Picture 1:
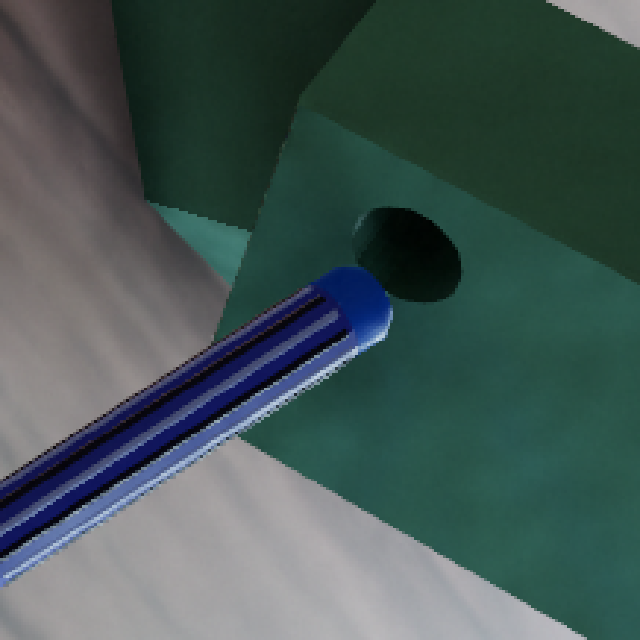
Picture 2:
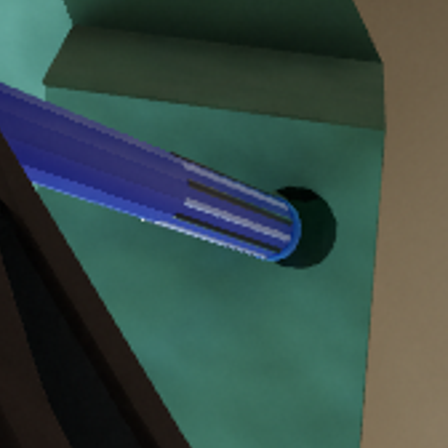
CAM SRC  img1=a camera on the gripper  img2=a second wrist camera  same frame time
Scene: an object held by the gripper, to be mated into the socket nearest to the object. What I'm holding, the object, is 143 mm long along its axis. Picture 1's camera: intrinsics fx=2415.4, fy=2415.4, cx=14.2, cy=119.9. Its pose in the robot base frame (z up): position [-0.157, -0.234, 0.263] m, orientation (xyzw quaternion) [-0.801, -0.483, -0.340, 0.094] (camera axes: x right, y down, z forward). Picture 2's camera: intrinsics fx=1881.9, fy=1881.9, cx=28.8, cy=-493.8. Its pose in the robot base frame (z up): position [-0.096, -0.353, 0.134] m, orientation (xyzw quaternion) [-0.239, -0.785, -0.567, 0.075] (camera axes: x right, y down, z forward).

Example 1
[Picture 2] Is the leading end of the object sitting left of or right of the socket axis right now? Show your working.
Leading end at [275, 229], socket at [295, 227]
Gap along the axis ≈ 3.4 mm
Pushed straight in, it lands at [277, 218]
Its miss has a component of 19.0 px left
Scale that way ≈ 8.97 px/mm
Offset = 19.0 / 8.97 = 2.1 mm
Final answer: Left
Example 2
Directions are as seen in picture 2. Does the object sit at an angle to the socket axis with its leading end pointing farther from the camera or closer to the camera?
Farther
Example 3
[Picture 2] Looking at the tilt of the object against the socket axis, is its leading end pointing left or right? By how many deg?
18° right
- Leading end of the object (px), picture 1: [373, 293]
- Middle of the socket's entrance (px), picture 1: [406, 255]
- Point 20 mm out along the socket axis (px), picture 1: [297, 414]
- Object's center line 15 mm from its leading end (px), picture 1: [218, 393]
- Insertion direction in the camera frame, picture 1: [0.51, -0.54, 0.67]
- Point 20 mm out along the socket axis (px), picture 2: [288, 301]
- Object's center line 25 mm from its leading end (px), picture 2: [199, 201]
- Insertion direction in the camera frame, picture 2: [0.17, 0.00, 0.99]
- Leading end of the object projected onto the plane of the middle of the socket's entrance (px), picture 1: [390, 268]
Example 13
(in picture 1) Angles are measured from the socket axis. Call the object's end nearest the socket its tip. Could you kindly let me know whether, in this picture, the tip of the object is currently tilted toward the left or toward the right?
The tip is tilted toward the right.
